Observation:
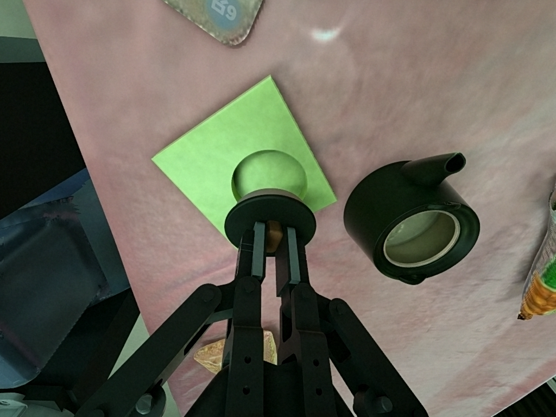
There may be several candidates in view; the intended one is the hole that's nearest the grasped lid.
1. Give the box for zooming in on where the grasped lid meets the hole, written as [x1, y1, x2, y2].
[230, 100, 380, 250]
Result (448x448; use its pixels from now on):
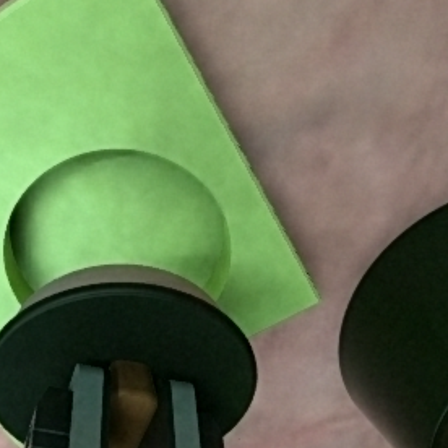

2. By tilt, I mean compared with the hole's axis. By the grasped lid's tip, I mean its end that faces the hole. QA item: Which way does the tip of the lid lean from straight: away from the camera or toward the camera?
The tip leans 12° toward the camera.

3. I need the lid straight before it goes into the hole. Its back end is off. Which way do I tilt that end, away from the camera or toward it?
Toward the camera.

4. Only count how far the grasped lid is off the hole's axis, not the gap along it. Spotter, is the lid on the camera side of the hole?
No

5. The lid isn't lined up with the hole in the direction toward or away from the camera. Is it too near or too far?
Too far

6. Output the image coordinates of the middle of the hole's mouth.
(118, 259)

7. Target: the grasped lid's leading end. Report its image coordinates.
(120, 347)

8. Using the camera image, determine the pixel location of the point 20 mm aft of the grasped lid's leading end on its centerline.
(121, 414)

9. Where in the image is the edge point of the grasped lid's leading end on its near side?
(118, 261)

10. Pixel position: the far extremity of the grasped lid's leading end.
(121, 415)

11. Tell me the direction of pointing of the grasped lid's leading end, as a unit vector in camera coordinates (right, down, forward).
[-0.03, -0.70, 0.72]

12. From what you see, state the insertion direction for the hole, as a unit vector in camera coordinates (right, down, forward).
[-0.04, -0.54, 0.84]

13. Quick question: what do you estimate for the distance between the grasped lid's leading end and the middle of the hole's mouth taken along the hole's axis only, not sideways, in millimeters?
35.1 mm

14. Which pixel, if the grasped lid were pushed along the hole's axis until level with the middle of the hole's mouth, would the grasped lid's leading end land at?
(118, 275)

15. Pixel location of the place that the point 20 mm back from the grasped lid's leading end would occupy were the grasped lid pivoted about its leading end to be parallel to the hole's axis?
(121, 400)

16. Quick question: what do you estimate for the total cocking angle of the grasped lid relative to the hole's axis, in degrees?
12°

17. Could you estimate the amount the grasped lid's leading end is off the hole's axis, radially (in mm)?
4.9 mm
